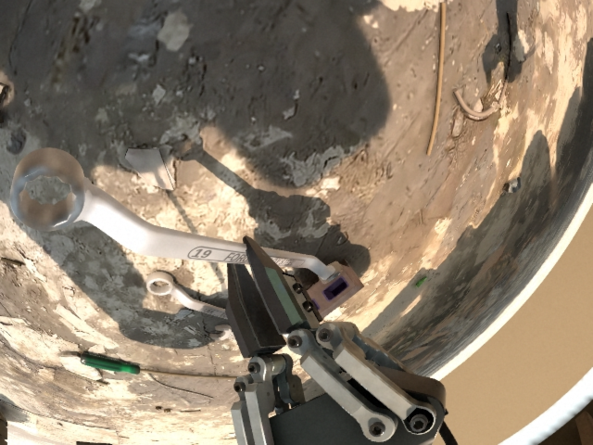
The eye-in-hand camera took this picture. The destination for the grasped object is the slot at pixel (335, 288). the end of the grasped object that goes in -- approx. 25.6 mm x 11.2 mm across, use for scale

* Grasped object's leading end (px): (333, 272)
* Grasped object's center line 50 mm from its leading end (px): (318, 272)
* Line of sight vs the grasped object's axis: 16°
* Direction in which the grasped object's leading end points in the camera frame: [0.41, 0.19, 0.89]
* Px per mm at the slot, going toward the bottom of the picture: 0.9

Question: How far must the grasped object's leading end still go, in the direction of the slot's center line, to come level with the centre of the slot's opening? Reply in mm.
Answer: Unclear at this size: probably 2 to 33 mm. A closer look would help.
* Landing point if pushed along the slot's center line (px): (341, 274)

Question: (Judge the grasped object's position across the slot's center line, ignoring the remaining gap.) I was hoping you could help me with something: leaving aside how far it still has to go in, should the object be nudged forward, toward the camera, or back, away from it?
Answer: back

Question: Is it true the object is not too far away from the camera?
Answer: Yes

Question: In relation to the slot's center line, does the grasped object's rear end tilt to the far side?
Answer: No

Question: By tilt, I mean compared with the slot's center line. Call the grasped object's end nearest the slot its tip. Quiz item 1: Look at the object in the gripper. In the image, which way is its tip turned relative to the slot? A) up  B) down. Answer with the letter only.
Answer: A

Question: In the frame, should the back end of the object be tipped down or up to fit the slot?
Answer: up
